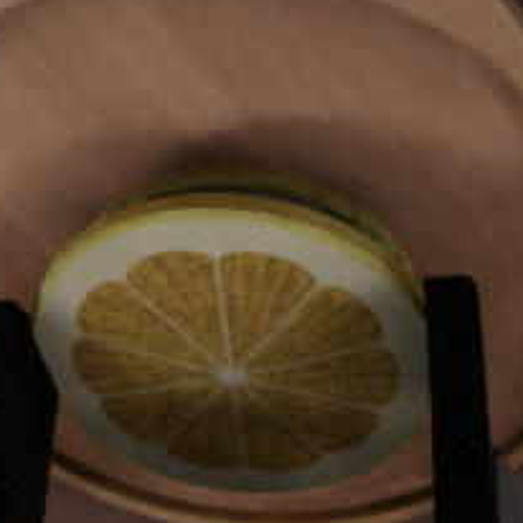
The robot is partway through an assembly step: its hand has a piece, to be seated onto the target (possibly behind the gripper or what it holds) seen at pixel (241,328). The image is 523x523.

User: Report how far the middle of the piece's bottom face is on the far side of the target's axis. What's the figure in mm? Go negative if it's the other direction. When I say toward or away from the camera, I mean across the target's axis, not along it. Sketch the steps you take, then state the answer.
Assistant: Leading end at (235, 355), target at (241, 328)
Gap along the axis ≈ 14.6 mm
Pushed straight on, it lands at (248, 288)
Its miss has a component of 40.3 px towards the camera
Scale that way ≈ 4.54 px/mm
Offset = 40.3 / 4.54 = 8.9 mm
Answer: -8.9
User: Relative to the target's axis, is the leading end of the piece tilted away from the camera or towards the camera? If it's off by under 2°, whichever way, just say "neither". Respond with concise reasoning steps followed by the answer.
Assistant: Leading end at (235, 355)
10 mm back along its center line: (225, 407)
If it were straight, that would be at (225, 407)
The difference has a component of 0.3 px away from the camera
At about 4.7 px/mm, that's 0.3 / 4.7 = 0.1 mm
Its rear end leans asin(0.1 / 10) = 1° that way, so its leading end points towards the camera
Answer: neither
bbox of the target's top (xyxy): [70, 182, 421, 439]
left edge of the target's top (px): (67, 292)
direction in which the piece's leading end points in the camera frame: [0.16, -0.46, 0.88]
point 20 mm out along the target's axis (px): (222, 422)
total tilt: 0°
